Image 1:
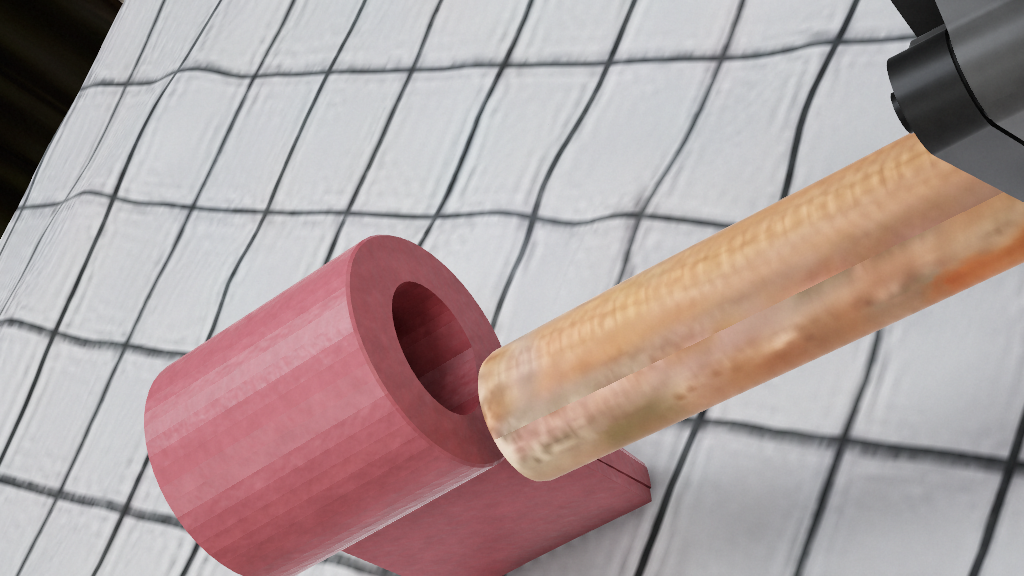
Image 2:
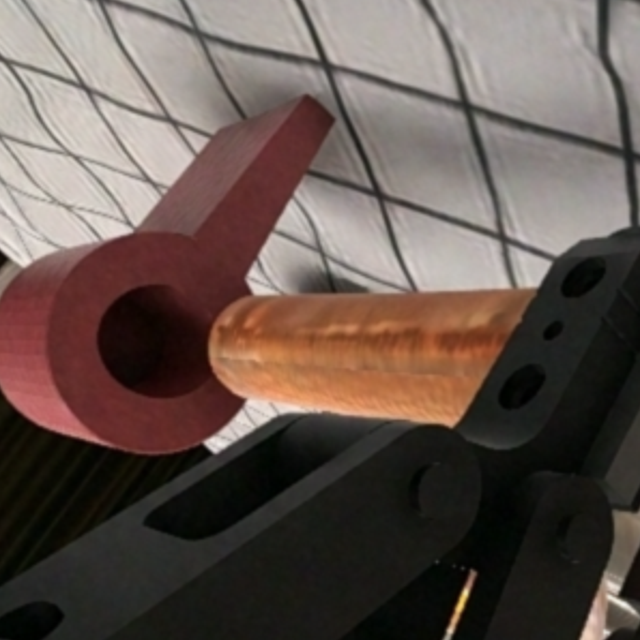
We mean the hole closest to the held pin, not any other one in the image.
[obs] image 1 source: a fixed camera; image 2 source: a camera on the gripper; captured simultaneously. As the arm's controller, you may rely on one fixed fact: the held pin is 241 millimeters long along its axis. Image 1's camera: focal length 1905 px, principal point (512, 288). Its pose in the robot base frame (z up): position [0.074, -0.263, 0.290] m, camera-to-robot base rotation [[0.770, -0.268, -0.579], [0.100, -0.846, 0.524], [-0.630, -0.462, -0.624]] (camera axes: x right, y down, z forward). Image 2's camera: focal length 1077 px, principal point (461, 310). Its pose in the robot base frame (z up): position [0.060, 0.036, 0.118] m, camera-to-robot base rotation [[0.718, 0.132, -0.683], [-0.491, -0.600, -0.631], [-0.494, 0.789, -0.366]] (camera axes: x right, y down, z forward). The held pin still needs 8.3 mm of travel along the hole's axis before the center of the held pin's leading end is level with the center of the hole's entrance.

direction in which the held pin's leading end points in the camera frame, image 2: [-0.62, 0.00, 0.79]
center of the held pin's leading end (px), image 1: (514, 419)
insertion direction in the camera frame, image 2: [-0.58, 0.02, 0.82]
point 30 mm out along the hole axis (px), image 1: (561, 273)
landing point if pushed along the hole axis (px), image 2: (243, 346)
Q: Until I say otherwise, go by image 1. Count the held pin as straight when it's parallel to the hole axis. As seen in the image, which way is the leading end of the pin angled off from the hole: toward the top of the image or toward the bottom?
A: top
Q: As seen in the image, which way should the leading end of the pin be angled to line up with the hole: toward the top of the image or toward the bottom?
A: bottom
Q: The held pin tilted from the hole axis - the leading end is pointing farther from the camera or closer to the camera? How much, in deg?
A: farther, 1°
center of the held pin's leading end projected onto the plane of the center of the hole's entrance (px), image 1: (480, 439)
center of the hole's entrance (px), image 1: (437, 347)
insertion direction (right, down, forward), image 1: [-0.77, 0.47, 0.43]
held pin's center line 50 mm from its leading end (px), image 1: (741, 307)
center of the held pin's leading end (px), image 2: (258, 347)
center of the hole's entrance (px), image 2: (161, 342)
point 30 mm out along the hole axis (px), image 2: (215, 343)
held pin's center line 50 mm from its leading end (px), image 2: (383, 353)
